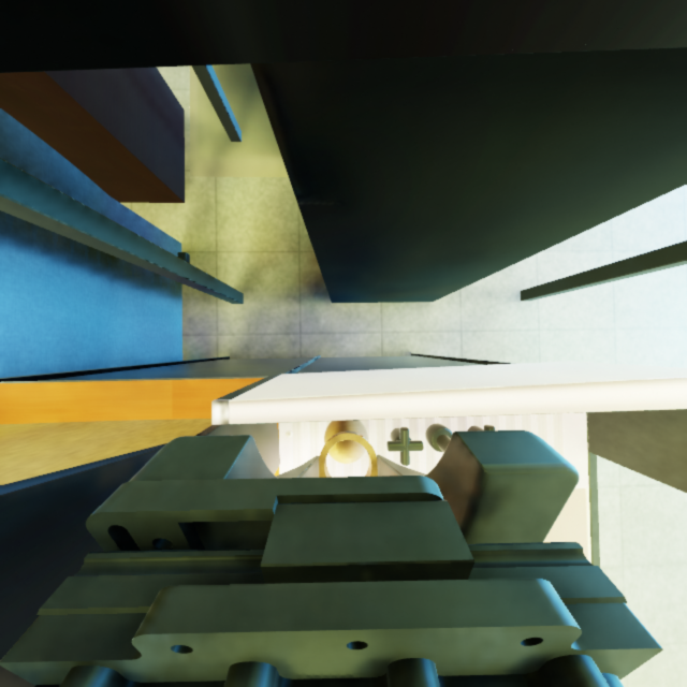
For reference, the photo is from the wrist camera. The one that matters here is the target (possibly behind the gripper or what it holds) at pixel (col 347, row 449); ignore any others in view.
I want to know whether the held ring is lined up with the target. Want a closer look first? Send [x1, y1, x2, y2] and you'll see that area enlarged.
[270, 420, 380, 530]
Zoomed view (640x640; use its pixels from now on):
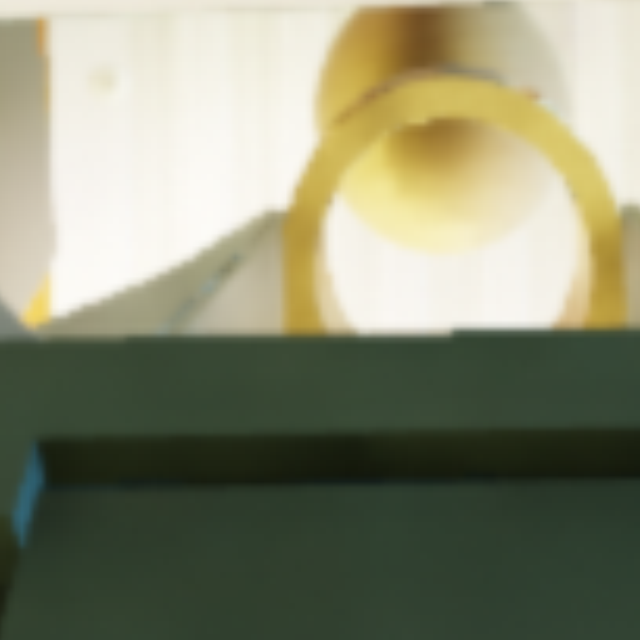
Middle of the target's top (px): (448, 172)
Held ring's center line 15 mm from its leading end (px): (453, 266)
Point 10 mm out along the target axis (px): (452, 210)
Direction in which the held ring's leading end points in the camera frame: [0.01, 0.32, 0.95]
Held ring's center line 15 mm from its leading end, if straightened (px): (458, 309)
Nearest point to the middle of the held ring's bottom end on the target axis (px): (454, 234)
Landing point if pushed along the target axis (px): (446, 174)
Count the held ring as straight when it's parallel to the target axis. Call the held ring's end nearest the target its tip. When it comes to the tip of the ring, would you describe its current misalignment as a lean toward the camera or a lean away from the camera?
Away
